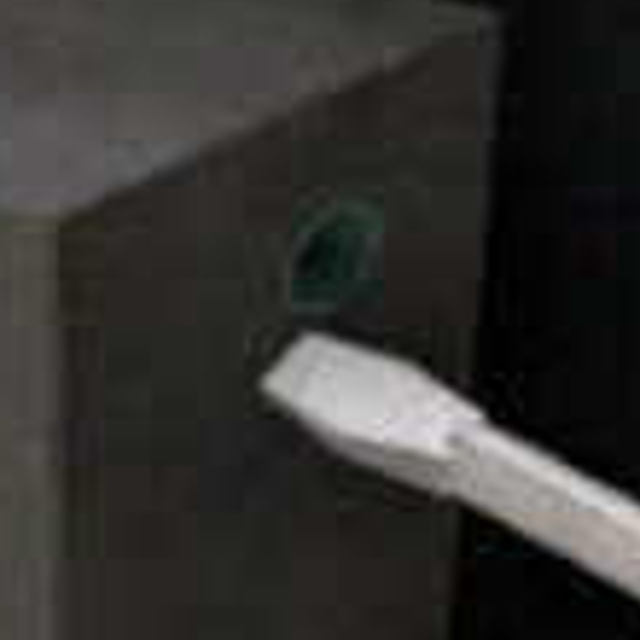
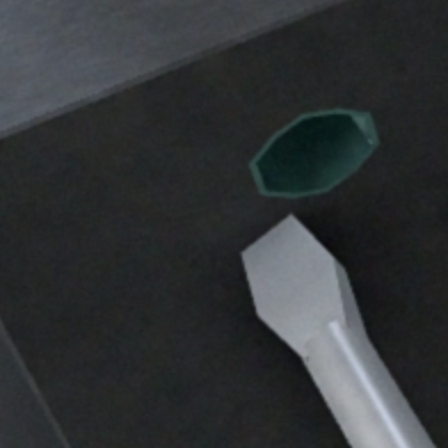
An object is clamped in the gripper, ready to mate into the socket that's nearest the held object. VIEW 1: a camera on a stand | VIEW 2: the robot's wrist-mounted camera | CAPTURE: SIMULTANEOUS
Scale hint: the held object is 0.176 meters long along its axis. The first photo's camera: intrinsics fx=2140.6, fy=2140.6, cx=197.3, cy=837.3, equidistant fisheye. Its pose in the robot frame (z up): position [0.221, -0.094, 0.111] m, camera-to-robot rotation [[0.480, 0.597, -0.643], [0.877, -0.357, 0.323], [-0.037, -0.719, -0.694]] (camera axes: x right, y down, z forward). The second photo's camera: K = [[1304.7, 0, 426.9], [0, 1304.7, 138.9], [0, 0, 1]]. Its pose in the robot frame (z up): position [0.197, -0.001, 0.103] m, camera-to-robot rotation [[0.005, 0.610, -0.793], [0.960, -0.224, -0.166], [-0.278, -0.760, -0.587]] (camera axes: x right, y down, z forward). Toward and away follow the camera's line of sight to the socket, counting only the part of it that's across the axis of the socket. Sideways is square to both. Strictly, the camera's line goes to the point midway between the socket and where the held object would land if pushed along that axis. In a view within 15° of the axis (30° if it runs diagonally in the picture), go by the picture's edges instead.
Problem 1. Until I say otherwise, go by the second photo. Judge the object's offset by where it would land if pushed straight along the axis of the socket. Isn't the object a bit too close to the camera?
No

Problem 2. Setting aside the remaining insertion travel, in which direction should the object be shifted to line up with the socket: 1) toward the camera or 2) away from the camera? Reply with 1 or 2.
1

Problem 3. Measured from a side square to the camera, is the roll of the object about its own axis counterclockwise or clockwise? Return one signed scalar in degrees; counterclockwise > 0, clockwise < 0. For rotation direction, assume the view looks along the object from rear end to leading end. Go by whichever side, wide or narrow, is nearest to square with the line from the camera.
11

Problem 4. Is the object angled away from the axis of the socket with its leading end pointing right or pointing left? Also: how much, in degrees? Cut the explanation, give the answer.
Left, 1 degree

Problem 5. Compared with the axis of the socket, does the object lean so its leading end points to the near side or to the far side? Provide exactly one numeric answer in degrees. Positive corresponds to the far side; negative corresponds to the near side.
-10

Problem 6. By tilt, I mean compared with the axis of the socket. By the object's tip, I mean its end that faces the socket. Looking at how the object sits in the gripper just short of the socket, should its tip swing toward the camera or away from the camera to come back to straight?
Its tip should swing 10° away from the camera.
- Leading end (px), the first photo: [284, 362]
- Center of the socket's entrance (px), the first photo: [332, 258]
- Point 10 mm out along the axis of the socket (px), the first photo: [459, 301]
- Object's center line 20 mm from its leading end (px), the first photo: [545, 499]
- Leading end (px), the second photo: [268, 236]
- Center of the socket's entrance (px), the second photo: [315, 153]
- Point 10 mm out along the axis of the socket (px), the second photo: [358, 217]
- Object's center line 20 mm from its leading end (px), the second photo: [372, 410]
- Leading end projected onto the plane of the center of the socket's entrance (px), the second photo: [266, 232]
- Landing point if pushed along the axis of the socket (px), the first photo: [277, 359]
